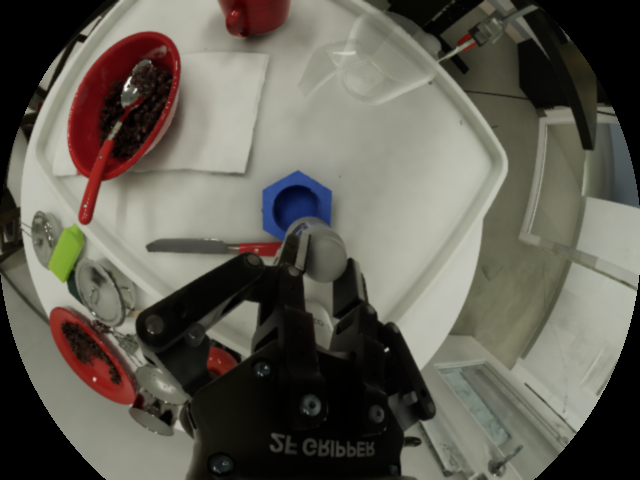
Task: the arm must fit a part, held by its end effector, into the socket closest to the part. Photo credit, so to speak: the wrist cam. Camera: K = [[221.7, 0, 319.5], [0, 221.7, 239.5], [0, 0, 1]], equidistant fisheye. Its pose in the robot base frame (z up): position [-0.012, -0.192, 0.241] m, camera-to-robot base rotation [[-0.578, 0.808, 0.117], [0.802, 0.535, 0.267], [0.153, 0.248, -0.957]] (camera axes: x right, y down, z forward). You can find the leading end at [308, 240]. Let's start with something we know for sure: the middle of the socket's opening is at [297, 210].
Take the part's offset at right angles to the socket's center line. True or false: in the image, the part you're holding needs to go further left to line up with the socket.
True

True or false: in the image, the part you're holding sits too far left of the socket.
False

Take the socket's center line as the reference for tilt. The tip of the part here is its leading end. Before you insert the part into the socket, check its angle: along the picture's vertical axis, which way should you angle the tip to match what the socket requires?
Up

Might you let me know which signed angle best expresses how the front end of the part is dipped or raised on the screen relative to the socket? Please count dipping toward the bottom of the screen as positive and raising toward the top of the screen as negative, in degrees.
+3°

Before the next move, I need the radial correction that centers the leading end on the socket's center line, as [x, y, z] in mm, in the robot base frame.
[-16.5, -24.2, 0.0]

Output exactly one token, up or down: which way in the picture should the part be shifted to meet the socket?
up

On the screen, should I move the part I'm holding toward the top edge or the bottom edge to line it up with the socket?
top

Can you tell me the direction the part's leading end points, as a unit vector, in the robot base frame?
[0.08, 0.00, -1.00]

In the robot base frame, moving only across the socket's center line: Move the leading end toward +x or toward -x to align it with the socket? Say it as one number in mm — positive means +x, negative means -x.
-17

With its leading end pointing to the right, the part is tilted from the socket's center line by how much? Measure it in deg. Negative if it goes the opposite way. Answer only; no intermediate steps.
-3

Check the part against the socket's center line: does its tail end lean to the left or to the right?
Right
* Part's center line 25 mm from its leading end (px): [313, 246]
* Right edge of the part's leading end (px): [332, 239]
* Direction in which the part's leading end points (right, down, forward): [-0.20, -0.19, 0.96]
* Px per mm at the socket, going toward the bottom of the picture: 1.1
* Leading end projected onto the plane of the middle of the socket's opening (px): [308, 239]
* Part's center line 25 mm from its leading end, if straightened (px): [312, 248]
